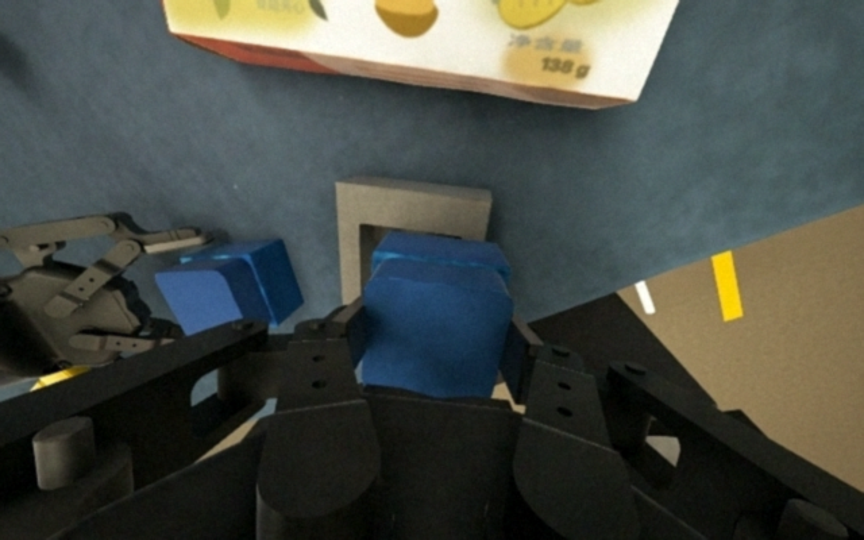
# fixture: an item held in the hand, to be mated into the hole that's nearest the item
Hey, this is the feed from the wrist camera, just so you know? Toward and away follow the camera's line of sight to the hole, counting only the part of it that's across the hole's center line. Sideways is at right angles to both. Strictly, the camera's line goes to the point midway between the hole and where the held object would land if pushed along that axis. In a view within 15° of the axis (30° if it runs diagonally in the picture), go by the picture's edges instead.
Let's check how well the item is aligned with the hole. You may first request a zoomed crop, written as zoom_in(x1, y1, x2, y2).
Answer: zoom_in(260, 110, 540, 390)
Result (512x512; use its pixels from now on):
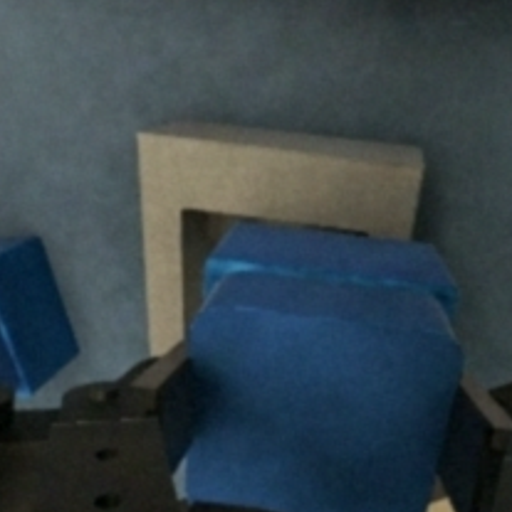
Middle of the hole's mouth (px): (268, 305)
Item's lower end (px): (322, 323)
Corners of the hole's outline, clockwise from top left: (180, 206), (369, 231), (346, 394), (184, 366)
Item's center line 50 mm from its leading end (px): (317, 410)
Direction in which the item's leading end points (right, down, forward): [0.04, -0.37, 0.93]
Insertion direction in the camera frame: [0.17, -0.41, 0.90]
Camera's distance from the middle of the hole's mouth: 18.2 cm
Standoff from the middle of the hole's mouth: 9 mm
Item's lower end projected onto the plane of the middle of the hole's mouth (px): (326, 311)

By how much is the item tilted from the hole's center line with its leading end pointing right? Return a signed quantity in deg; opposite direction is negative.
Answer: -6

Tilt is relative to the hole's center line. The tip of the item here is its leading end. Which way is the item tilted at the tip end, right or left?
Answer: Left

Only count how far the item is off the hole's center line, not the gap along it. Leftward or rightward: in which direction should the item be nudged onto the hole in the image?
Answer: Leftward

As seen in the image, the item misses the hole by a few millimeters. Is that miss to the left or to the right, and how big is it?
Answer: To the right, 20 mm

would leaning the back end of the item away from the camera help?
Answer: yes

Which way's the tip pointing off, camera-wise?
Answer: Away from the camera.
